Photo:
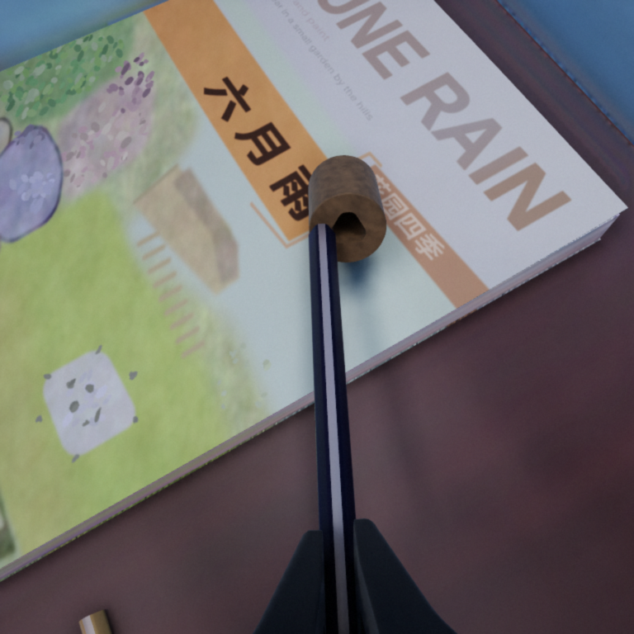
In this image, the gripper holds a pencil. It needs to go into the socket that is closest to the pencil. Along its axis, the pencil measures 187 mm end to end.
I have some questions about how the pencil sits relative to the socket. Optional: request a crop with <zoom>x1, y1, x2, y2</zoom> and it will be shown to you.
<zoom>260, 180, 410, 330</zoom>
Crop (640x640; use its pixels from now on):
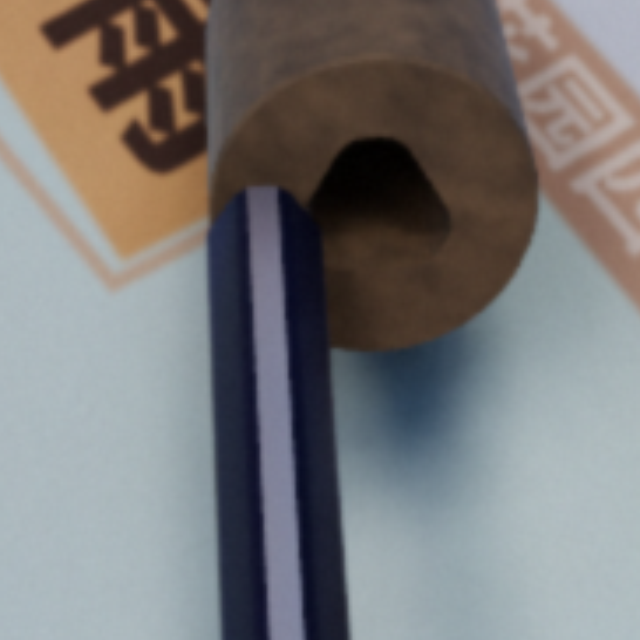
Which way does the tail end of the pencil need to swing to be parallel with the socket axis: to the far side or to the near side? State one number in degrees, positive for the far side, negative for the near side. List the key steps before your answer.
If it were straight, the pencil would be seen about 28° from end-on
It's seen about 47° from end-on
Its tail end leans 47 - 28 = 19° to the far side, so its leading end points to the near side
Answer: -19
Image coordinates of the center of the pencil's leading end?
(263, 227)
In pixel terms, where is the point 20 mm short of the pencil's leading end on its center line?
(277, 485)
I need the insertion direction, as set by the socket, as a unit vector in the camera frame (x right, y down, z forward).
[-0.02, -0.59, 0.81]
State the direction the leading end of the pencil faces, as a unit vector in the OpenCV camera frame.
[-0.04, -0.82, 0.57]
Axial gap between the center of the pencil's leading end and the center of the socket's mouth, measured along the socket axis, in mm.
1.2 mm
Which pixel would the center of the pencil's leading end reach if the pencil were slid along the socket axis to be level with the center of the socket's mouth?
(262, 218)
